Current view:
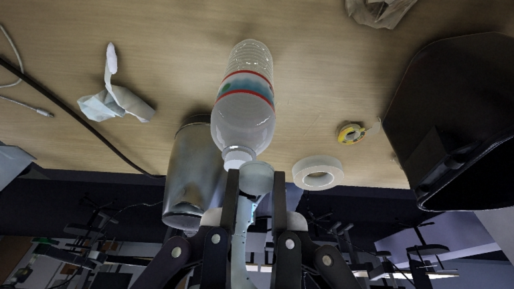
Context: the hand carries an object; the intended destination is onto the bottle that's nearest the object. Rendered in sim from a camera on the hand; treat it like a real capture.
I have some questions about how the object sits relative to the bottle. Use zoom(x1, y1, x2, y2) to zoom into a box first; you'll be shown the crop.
zoom(200, 100, 320, 220)
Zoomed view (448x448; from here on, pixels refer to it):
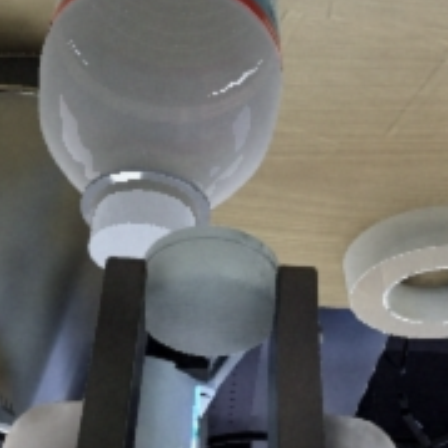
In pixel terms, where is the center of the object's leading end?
(211, 272)
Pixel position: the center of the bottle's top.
(140, 253)
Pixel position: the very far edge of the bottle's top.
(140, 280)
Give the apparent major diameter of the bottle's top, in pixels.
103
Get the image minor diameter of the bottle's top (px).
56
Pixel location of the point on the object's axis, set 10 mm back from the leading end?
(208, 313)
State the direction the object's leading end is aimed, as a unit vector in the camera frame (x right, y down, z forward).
[0.04, -0.66, 0.75]
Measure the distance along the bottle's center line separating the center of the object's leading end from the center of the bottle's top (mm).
6.7
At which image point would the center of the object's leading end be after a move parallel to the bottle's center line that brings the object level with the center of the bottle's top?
(212, 244)
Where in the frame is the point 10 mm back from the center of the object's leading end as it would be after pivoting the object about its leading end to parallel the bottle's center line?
(209, 317)
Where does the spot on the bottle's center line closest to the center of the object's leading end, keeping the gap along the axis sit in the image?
(137, 280)
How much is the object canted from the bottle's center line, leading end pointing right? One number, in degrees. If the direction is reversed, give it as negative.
1
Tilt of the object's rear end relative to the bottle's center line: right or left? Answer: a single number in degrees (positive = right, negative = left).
-1
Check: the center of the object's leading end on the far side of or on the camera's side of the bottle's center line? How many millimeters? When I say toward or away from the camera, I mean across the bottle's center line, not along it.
5.6 mm to the camera's side
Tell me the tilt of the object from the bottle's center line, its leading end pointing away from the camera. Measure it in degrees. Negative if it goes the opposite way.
8
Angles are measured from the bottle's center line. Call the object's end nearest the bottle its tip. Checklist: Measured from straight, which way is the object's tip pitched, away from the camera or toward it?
The tip is pitched 8° away from the camera.
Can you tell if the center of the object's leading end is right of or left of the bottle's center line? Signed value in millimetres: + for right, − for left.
14.9
